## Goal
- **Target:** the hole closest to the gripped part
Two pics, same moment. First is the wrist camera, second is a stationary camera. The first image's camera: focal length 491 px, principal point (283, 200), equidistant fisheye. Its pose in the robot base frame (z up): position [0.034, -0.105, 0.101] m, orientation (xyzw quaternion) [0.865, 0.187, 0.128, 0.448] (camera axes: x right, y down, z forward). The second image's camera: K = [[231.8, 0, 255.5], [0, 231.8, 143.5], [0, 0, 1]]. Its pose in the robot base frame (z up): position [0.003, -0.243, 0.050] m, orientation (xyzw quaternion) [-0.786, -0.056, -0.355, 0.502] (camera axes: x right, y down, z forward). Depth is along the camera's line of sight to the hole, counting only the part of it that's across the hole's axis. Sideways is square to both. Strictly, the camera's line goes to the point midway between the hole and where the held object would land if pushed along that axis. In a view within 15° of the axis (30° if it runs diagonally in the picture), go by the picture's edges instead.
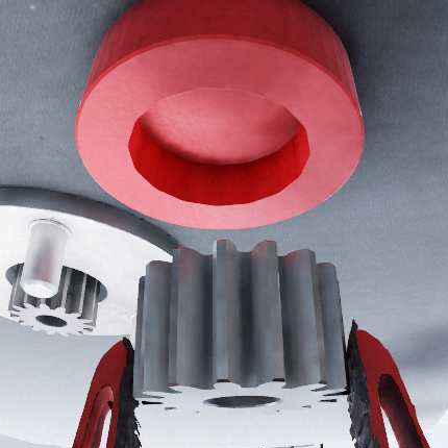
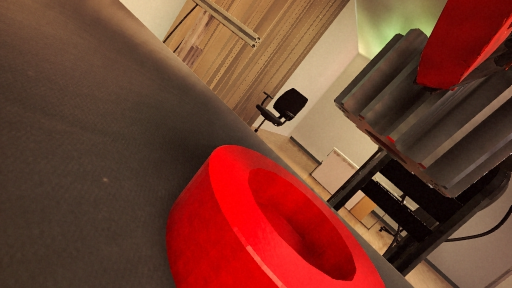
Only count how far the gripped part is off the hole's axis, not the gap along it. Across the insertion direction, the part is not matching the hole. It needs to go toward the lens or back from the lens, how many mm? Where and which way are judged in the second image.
Toward the lens, 4 mm.
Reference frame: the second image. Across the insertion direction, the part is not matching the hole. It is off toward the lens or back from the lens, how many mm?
Back from the lens, 4 mm.
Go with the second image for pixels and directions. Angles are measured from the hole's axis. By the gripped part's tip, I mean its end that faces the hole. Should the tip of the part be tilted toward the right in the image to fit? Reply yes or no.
yes
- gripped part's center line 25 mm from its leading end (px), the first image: (242, 400)
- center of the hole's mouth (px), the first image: (218, 154)
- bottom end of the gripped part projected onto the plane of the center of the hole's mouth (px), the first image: (238, 160)
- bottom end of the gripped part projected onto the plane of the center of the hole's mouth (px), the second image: (311, 219)
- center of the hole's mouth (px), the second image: (301, 214)
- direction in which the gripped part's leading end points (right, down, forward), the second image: [-0.64, 0.72, 0.26]
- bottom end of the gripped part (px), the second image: (384, 145)
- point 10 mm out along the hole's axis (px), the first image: (217, 187)
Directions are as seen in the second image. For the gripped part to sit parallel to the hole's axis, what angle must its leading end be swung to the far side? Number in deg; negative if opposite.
0
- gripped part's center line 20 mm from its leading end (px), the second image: (438, 96)
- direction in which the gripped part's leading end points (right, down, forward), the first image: [-0.06, -0.84, 0.53]
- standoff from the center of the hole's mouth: 34 mm
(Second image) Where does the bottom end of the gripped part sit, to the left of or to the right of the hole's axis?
right
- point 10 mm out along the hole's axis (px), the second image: (321, 194)
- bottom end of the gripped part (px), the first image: (239, 284)
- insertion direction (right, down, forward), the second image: [-0.62, 0.75, 0.24]
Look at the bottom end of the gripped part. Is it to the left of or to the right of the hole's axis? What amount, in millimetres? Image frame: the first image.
right, 5 mm
